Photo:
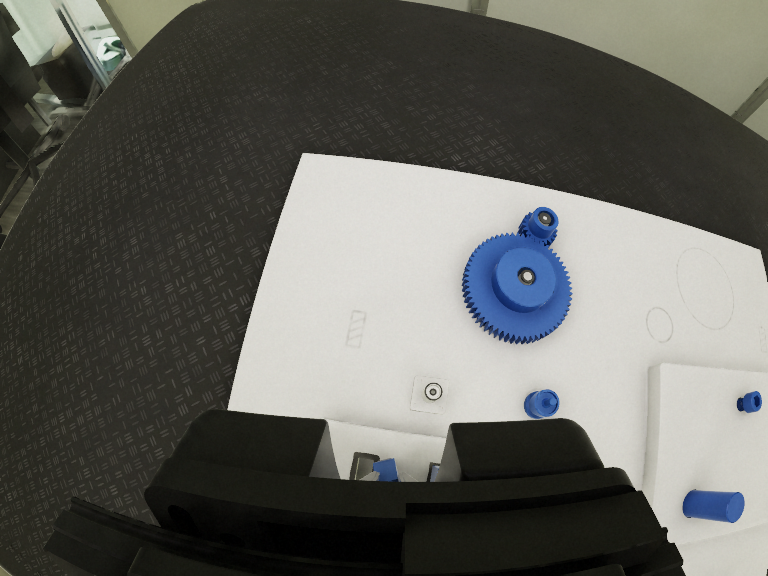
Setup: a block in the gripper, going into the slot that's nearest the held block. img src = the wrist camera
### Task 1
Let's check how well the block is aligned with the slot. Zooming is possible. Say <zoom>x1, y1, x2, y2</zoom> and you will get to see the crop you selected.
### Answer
<zoom>320, 436, 460, 576</zoom>
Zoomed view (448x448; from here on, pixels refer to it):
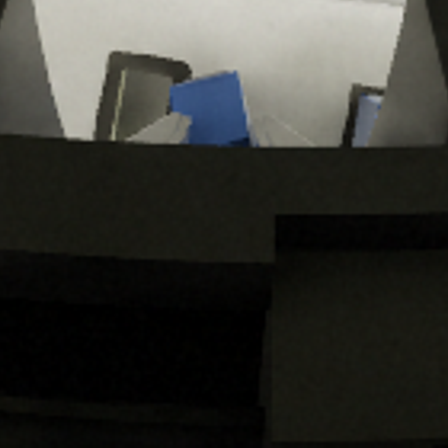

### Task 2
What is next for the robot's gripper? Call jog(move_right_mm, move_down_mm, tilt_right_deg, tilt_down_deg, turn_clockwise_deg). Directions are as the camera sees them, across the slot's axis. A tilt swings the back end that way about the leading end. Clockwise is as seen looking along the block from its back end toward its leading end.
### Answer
jog(-12.2, 0.6, 0, -7, 23)

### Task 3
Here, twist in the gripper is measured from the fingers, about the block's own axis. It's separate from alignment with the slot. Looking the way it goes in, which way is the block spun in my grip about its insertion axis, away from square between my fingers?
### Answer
Counterclockwise

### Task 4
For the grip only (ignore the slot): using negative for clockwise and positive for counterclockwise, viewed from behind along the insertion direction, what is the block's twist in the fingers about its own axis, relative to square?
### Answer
15°

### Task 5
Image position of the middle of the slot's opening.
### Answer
(136, 136)

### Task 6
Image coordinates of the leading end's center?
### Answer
(221, 133)

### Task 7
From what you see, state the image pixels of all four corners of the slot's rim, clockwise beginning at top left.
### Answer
(122, 67), (173, 76), (151, 203), (100, 194)

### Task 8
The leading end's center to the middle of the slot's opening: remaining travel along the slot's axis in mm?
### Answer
Hard to tell when looking along the axis: probably 0 to 13 mm. A side view would help.

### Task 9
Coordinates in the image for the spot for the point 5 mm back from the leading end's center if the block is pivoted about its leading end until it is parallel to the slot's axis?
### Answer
(221, 137)

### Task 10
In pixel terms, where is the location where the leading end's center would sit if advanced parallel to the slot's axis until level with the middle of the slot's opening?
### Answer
(221, 132)

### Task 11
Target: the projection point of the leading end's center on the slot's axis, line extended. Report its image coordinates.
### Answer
(136, 137)

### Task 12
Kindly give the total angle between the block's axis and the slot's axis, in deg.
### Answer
7°
